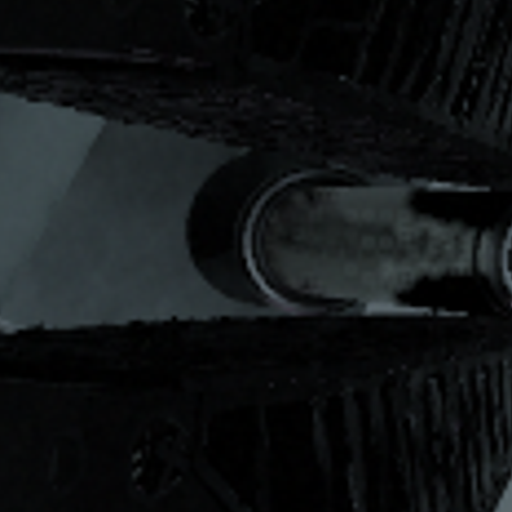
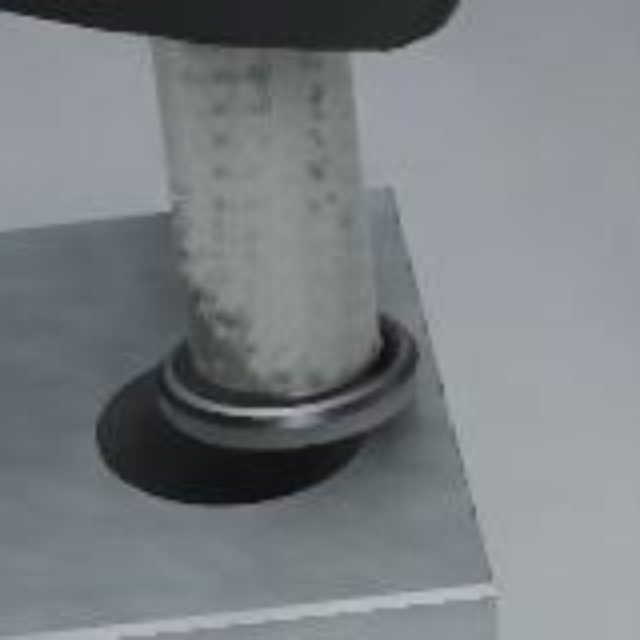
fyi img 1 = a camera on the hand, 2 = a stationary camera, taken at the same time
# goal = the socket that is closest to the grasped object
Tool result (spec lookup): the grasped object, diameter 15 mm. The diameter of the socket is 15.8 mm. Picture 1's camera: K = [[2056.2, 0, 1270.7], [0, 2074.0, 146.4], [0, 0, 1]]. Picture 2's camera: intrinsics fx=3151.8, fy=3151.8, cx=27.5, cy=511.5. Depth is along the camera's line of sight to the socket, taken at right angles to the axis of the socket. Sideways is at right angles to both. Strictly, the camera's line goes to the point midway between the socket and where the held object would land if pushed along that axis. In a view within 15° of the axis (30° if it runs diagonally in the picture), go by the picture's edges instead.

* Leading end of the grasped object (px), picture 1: (311, 240)

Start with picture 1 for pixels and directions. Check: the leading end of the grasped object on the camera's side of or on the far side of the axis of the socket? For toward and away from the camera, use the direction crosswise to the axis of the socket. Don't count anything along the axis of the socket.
Far side

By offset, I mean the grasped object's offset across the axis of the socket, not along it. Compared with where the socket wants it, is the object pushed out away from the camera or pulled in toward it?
Pushed out
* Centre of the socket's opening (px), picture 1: (272, 227)
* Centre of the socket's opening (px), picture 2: (232, 424)

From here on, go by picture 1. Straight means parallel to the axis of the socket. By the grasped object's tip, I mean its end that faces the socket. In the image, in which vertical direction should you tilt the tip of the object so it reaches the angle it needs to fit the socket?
Up

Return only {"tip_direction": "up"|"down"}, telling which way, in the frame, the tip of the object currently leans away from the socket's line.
{"tip_direction": "down"}
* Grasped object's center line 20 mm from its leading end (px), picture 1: (385, 245)
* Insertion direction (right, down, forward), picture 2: [0.11, 0.80, 0.59]
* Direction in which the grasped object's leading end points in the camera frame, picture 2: [0.14, 0.86, 0.50]
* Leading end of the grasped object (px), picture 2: (289, 388)
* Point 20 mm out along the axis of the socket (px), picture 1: (338, 255)
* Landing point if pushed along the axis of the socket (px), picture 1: (306, 238)
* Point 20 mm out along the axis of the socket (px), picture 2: (205, 121)
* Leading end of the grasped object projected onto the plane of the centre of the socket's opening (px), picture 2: (291, 414)
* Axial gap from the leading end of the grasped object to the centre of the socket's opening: 2 mm
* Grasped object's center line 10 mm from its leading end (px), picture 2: (271, 231)

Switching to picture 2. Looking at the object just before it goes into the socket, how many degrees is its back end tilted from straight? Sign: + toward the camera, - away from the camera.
-6°

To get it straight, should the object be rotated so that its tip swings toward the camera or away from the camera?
Away from the camera
